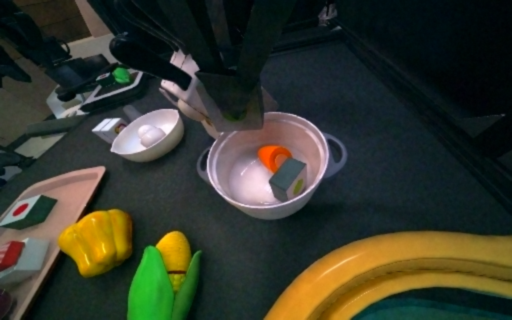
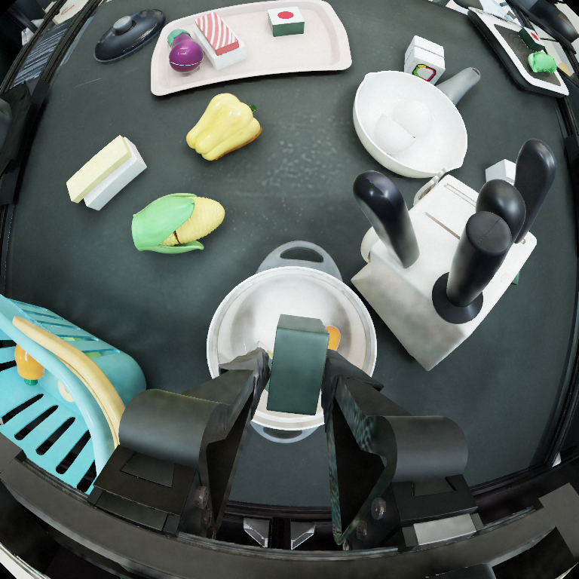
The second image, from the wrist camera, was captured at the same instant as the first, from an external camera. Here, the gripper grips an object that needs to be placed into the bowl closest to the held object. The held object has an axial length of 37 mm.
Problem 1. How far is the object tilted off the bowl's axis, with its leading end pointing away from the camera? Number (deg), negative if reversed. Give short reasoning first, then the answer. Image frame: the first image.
Leading end at (241, 122)
10 mm back along its center line: (238, 111)
If it were straight, that would be at (238, 111)
The difference has a component of 0.1 px nearer to the camera
At about 0.75 px/mm, that's 0.1 / 0.75 = 0.1 mm
Its back end leans asin(0.1 / 10) = 1° that way, so its leading end points further from the camera
Answer: +1

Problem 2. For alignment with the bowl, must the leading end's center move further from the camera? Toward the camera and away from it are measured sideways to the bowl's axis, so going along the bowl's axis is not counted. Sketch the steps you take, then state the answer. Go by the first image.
The first image: leading end at (241, 122), bowl at (263, 149)
The second image: leading end at (295, 349), bowl at (292, 354)
Let g be the gap along the axis, d the offset away from the first image's camera, and s the offset to the right in the first image
s ≈ -12.3 mm
In the first image it looks 25.3 mm out along the axis: 0.67 g + 0.74 d + 0.05 s = 25.3
In the second image it looks 2.0 mm across the axis (right is positive): 1.0 d + 0.1 s = 2.0
Solving: g = 35.1 mm, d = 3.2 mm
Answer: no

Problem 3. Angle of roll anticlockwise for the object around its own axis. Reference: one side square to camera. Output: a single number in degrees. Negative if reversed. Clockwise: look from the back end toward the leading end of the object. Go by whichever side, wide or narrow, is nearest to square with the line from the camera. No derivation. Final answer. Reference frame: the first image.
-18

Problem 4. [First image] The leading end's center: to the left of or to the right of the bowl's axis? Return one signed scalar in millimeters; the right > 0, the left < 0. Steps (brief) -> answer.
Leading end at (241, 122), bowl at (263, 149)
Gap along the axis ≈ 35.4 mm
Pushed straight in, it lands at (250, 150)
Its miss has a component of 12.5 px to the left
Scale that way ≈ 1.02 px/mm
Offset = 12.5 / 1.02 = 12.3 mm
Answer: -12.3

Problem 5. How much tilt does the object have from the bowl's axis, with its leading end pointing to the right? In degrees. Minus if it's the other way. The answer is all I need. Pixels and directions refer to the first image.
-2
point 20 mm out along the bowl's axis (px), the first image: (260, 134)
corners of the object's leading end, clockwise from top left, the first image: (222, 115), (264, 112), (263, 129), (217, 132)
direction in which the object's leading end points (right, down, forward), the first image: [0.16, 0.59, 0.79]
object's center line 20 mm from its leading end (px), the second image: (296, 361)
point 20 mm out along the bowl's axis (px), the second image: (292, 363)
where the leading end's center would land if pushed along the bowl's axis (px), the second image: (294, 336)

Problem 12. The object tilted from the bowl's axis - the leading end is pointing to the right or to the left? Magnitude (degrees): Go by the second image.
1° right
